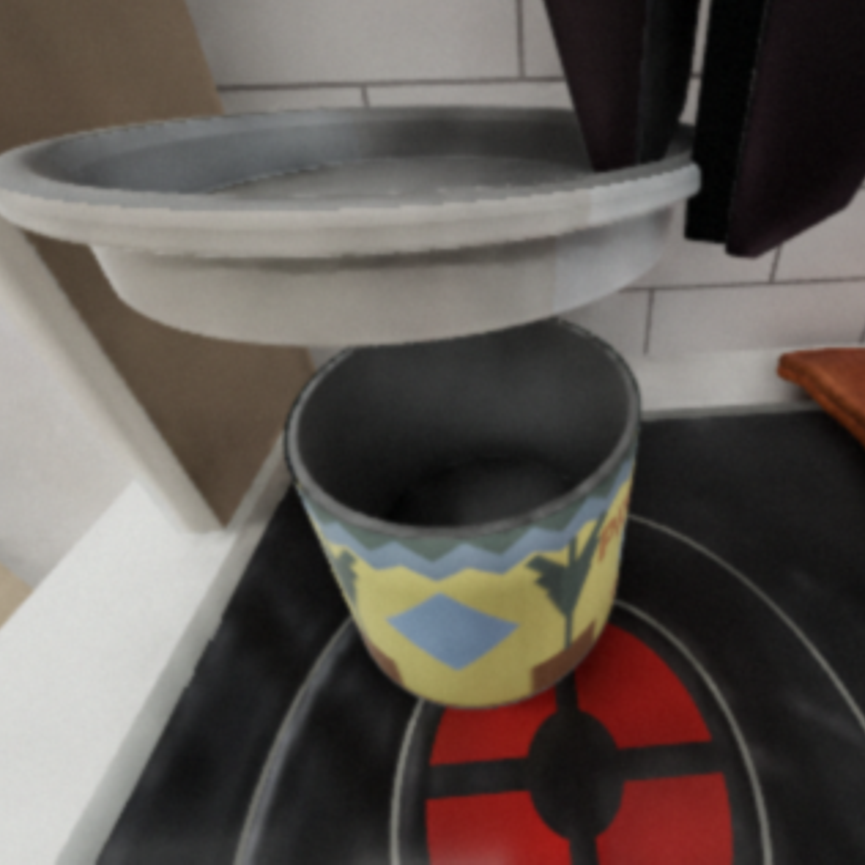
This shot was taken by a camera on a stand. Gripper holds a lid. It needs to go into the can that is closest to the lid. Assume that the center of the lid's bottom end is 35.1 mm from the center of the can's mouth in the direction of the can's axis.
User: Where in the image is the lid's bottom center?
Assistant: (420, 218)

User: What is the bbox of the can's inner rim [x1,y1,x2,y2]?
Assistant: [298, 313, 628, 524]

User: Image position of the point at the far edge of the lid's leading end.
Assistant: (419, 170)

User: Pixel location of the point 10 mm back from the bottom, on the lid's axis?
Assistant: (408, 127)

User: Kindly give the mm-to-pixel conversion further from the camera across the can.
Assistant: 3.2

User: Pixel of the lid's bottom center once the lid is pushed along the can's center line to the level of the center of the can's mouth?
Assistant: (453, 433)

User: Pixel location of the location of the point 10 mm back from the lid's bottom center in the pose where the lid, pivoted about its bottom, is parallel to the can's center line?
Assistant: (406, 127)

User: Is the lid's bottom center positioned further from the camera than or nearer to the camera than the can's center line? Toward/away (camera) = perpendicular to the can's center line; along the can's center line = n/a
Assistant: nearer

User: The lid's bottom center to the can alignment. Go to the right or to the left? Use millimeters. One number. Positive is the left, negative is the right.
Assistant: -4

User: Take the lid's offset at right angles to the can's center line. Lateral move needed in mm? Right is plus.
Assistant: 4 mm
